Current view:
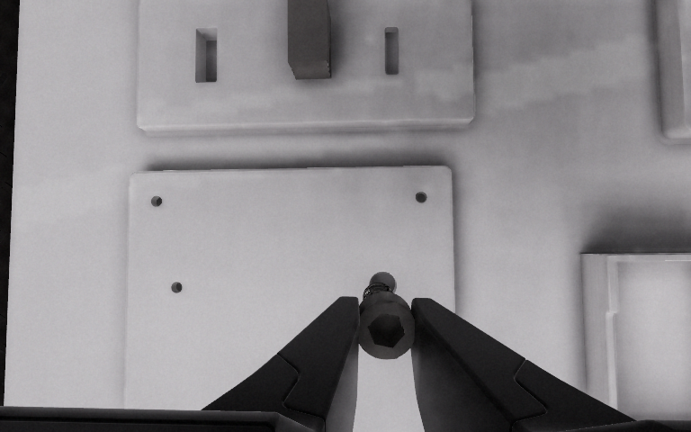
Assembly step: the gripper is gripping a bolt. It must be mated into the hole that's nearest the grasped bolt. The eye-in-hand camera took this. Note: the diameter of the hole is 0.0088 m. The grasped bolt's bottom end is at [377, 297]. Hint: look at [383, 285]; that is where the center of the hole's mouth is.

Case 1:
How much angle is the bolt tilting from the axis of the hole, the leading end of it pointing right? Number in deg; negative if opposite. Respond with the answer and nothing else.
-3
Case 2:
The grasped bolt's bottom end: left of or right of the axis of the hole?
Left
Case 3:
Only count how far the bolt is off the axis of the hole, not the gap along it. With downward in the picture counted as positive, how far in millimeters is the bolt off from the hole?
+0.9 mm
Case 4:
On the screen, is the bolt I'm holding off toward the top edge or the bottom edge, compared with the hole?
bottom
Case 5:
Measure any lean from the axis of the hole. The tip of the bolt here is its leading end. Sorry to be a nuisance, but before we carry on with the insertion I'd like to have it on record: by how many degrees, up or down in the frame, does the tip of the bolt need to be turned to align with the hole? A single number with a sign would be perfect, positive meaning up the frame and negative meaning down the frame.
-8°
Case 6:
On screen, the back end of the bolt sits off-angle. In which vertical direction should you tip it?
Up
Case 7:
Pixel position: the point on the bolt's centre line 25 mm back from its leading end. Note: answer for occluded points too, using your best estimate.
[385, 325]
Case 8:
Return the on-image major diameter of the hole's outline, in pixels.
27 px
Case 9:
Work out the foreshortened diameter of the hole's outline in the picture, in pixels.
27 px
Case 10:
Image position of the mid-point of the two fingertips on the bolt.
[377, 320]
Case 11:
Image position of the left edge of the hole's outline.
[369, 285]
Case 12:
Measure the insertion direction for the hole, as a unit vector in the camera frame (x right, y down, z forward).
[0.06, 0.07, 1.00]
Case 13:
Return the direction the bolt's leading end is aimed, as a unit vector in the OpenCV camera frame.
[0.00, -0.08, 1.00]
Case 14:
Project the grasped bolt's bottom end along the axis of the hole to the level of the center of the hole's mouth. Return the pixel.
[376, 287]
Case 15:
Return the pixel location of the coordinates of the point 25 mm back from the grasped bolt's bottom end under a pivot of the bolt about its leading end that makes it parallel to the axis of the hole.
[379, 308]
